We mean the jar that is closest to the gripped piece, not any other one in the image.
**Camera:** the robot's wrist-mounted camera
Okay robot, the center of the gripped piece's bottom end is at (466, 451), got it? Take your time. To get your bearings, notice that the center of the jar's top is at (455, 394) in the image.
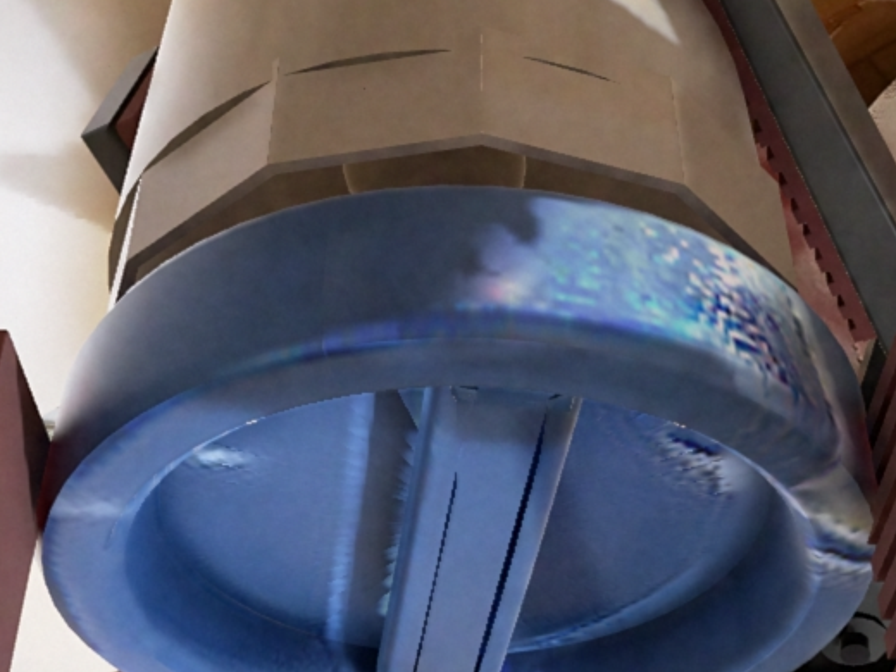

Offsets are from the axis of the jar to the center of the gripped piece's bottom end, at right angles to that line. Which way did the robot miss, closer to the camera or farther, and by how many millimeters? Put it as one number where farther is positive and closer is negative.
+5.4 mm
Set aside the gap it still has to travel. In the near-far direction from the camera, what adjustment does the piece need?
Move it nearer the camera.
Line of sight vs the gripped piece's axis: 56.2°
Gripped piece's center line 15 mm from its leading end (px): (466, 571)
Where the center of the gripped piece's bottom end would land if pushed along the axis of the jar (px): (466, 423)
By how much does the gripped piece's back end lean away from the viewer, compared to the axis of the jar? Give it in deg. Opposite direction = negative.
+1.4
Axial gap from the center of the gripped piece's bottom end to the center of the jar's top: 3.9 mm
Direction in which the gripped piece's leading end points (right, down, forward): [-0.02, -0.78, 0.63]
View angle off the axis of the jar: 52.7°
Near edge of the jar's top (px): (454, 134)
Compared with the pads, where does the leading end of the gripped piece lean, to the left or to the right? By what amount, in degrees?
Left, 0.2°
